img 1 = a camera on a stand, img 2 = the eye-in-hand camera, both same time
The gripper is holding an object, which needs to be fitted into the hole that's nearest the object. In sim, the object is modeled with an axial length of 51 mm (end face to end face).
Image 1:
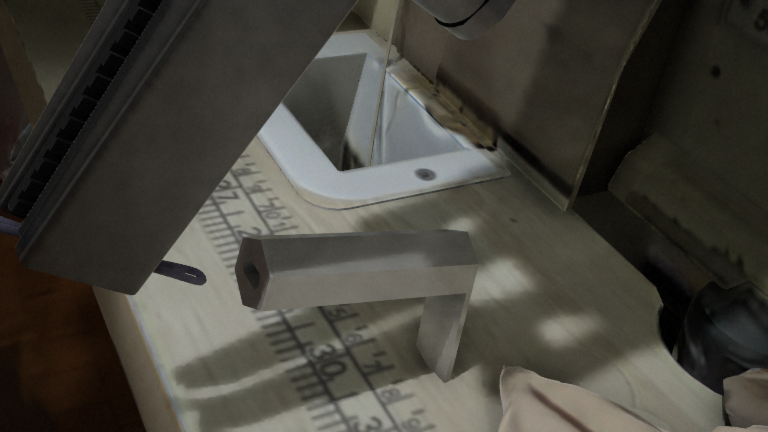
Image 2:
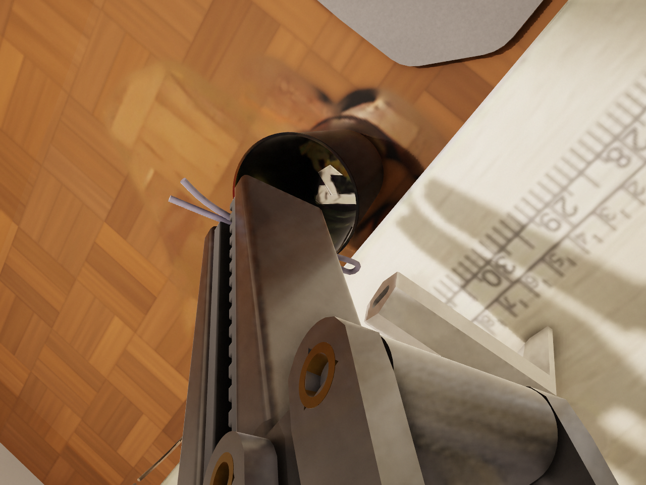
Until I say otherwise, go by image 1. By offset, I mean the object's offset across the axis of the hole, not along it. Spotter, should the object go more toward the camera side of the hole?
Yes
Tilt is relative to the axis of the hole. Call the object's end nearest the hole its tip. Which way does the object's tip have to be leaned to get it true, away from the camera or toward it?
Toward
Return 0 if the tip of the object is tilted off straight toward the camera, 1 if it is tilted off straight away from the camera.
1
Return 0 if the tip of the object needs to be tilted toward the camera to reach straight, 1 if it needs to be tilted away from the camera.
0
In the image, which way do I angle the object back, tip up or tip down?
Tip up
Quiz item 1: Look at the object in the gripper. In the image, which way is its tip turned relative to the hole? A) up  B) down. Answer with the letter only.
B
